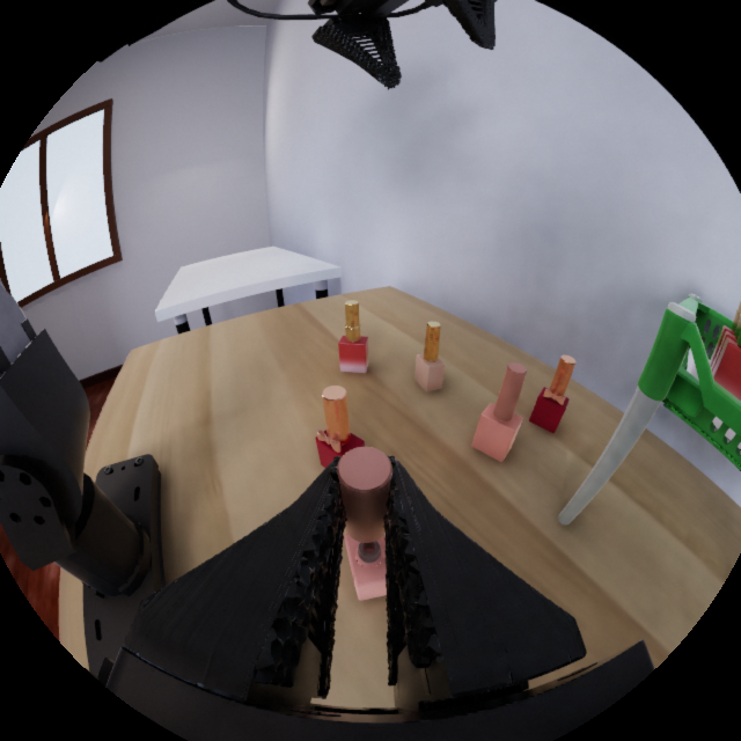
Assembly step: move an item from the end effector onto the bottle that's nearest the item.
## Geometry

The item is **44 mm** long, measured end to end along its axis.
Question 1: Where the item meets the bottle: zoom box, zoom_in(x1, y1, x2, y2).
zoom_in(290, 440, 420, 570)
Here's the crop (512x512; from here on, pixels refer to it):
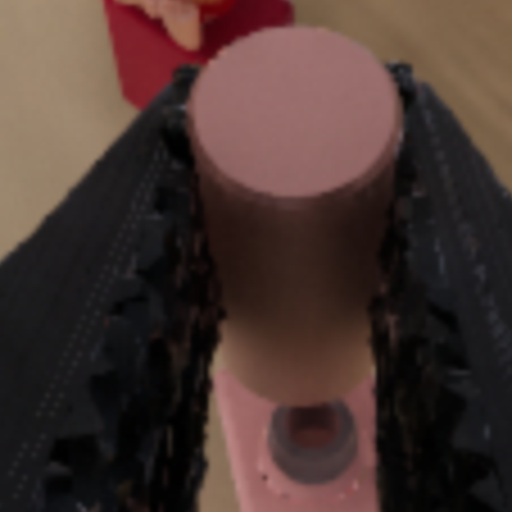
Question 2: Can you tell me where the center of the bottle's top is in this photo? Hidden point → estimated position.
[312, 423]
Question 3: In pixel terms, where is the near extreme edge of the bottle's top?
[314, 461]
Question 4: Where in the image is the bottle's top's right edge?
[354, 421]
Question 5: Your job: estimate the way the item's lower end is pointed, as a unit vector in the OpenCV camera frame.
[0.00, 0.78, 0.62]
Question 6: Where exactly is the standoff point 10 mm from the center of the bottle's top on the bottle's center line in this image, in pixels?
[310, 392]
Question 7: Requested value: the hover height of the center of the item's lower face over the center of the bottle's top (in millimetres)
28 mm
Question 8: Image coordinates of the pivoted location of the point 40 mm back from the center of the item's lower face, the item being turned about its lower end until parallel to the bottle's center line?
[286, 87]
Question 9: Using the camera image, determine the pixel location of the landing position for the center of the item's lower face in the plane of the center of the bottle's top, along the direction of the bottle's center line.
[306, 426]
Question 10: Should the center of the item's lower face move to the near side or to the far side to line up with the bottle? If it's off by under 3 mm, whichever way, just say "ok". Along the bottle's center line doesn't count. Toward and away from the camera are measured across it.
ok
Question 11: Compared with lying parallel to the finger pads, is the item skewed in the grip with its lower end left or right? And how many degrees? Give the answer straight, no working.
Right, 1°
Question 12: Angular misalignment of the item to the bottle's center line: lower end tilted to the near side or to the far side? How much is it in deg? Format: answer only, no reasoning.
Far side, 6°
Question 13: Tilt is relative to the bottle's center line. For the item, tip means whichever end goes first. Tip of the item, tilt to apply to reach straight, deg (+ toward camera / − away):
6°
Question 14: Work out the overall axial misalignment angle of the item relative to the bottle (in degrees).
6°
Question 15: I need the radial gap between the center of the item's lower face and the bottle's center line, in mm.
1 mm
